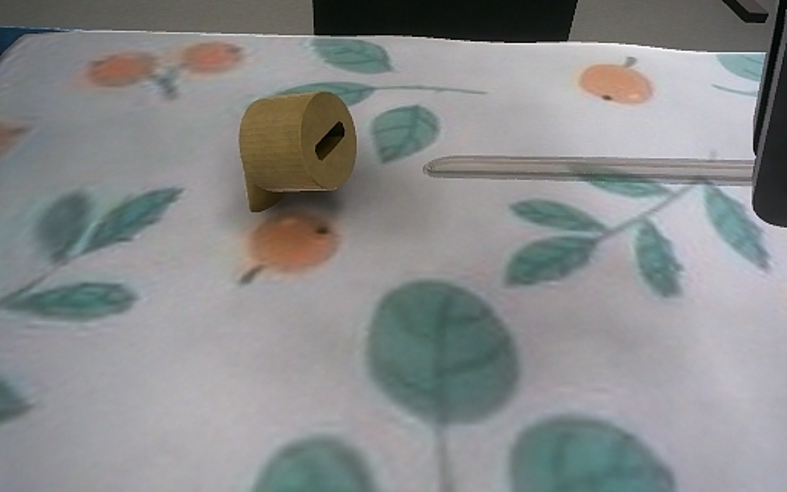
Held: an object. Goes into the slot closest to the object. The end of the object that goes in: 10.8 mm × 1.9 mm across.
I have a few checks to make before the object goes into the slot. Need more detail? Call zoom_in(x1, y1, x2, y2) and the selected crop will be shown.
zoom_in(130, 0, 580, 450)
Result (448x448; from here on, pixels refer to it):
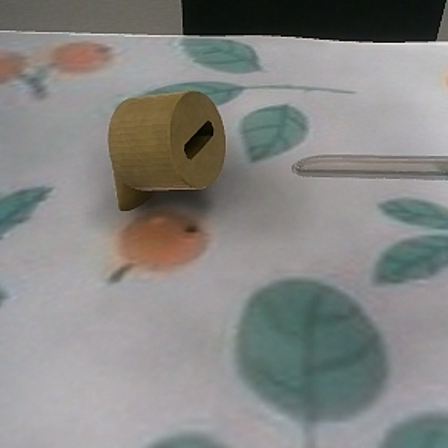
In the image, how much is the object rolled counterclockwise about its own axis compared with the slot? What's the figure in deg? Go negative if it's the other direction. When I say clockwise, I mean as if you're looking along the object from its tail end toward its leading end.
-14
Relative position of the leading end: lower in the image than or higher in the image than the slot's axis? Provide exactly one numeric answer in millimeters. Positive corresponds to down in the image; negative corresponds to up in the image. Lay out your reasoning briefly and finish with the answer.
Leading end at (294, 165), slot at (199, 140)
Gap along the axis ≈ 26.5 mm
Pushed straight in, it lands at (188, 169)
Its miss has a component of 28.8 px down in the image
Scale that way ≈ 4.46 px/mm
Offset = 28.8 / 4.46 = 6.5 mm
Answer: 6.5
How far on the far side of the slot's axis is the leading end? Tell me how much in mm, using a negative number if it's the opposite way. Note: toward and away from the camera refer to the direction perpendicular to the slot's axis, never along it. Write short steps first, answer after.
Leading end at (294, 165), slot at (199, 140)
Gap along the axis ≈ 26.5 mm
Pushed straight in, it lands at (188, 169)
Its miss has a component of 13.7 px towards the camera
Scale that way ≈ 2.59 px/mm
Offset = 13.7 / 2.59 = 5.3 mm
Answer: -5.3
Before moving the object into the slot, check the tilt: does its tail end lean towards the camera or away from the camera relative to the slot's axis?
Away
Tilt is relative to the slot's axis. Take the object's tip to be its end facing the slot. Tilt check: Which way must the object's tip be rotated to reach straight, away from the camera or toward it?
The tip must be rotated 2° away from the camera.
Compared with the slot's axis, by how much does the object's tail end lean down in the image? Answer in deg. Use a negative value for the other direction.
4
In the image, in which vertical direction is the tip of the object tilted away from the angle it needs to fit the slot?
Up
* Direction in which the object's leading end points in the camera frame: [-0.89, -0.09, 0.44]
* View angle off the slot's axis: 55°
